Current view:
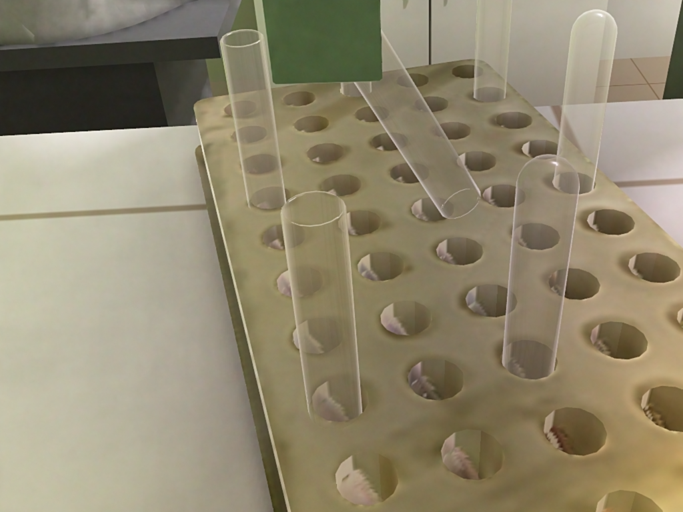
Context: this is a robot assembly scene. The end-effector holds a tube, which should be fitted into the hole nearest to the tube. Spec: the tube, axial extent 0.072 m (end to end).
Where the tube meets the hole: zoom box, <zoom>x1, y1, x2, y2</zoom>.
<zoom>330, 50, 580, 300</zoom>
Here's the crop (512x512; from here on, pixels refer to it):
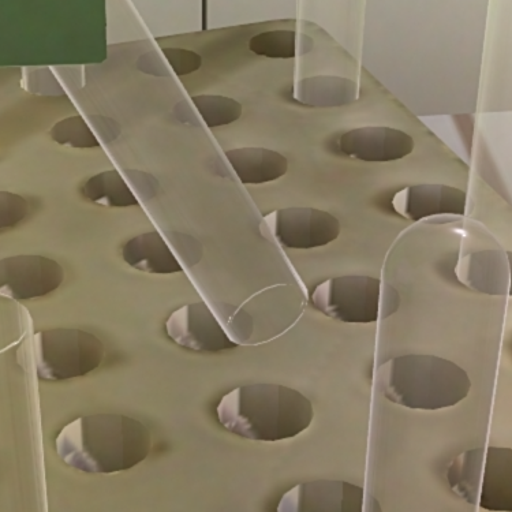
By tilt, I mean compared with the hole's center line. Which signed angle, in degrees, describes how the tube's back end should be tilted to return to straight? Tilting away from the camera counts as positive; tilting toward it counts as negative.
+5°
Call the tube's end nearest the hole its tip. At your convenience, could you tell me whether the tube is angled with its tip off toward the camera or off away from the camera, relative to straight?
Away
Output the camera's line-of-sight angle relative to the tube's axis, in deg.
56°
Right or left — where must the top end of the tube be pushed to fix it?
It must be pushed to the right.
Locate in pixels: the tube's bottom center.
[267, 314]
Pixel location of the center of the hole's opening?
[265, 411]
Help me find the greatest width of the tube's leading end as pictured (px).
93 px
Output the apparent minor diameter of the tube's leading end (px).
50 px
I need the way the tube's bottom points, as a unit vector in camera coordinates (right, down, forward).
[0.53, 0.66, 0.53]
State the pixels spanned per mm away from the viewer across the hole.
4.7
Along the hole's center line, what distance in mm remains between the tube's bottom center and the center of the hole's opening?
15 mm
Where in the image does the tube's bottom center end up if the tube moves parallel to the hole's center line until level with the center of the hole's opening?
[264, 408]
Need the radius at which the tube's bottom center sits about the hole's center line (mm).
1 mm
